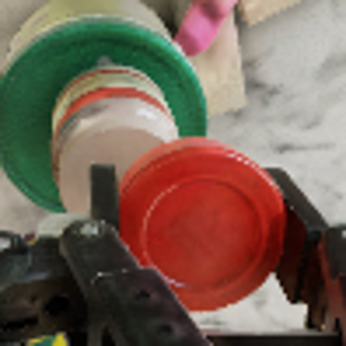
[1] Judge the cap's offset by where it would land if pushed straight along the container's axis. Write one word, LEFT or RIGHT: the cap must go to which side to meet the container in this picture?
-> LEFT

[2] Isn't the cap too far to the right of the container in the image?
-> Yes

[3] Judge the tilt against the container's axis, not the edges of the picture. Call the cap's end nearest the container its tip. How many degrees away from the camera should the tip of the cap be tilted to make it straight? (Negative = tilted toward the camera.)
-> -13°

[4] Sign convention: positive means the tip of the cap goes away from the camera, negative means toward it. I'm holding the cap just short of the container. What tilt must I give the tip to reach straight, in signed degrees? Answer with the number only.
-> -13

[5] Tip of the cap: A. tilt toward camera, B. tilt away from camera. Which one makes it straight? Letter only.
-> A
